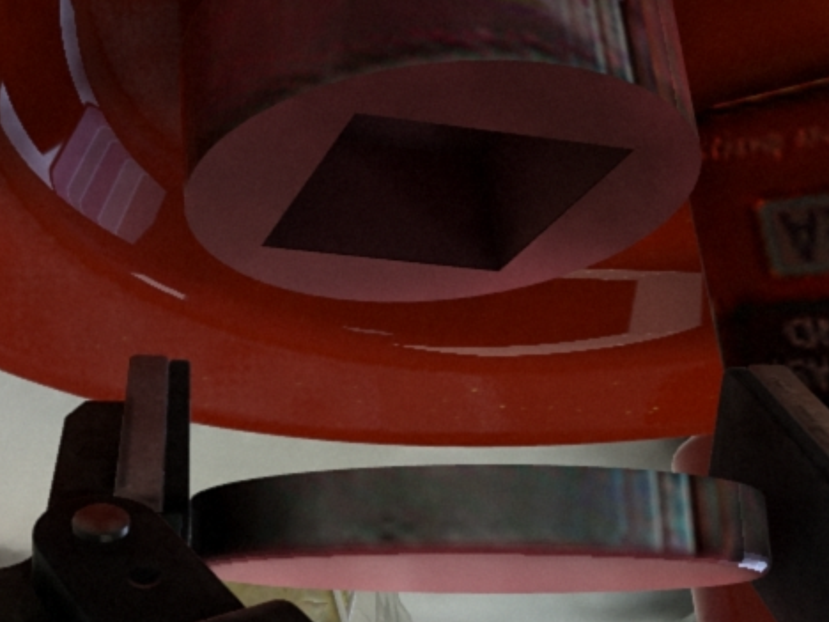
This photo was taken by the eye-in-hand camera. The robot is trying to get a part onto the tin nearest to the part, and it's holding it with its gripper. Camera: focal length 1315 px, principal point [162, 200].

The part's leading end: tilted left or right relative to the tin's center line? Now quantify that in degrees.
Right, 3°
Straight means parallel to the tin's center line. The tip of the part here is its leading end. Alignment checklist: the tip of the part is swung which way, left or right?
right
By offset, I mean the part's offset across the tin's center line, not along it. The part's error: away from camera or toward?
Away from the camera.
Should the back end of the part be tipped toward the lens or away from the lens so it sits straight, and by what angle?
Toward the lens, 8°
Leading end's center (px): [464, 505]
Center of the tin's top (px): [435, 201]
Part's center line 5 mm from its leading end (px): [467, 548]
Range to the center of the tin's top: 17.5 cm
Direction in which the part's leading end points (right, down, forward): [0.02, -0.94, 0.34]
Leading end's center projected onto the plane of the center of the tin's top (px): [432, 214]
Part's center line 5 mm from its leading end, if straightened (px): [469, 547]
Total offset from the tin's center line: 3.9 mm
